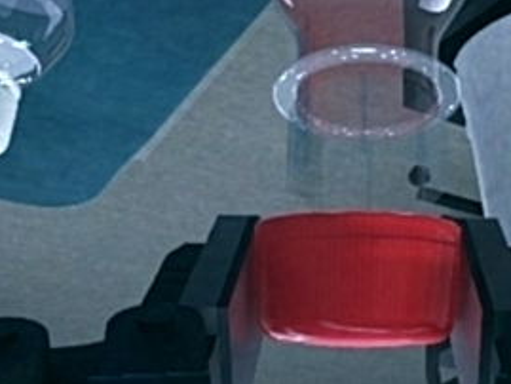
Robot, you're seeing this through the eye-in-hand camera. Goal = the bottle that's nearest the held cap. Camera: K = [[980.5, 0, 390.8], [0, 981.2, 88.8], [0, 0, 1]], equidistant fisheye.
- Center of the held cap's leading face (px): [357, 226]
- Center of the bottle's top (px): [367, 189]
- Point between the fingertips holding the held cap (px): [357, 287]
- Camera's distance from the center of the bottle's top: 15.8 cm
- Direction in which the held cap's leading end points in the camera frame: [0.00, -0.96, 0.28]
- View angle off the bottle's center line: 66.4 deg
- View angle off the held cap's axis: 81.7 deg
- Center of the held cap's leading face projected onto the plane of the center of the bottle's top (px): [357, 180]
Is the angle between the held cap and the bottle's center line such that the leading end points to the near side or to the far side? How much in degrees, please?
13.1 deg to the near side
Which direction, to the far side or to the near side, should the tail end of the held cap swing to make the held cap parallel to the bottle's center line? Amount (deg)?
13.1 deg to the near side
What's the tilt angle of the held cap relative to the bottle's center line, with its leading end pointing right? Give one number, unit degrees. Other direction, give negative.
0.5
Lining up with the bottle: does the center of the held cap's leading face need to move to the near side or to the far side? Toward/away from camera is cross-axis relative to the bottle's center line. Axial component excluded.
Far side
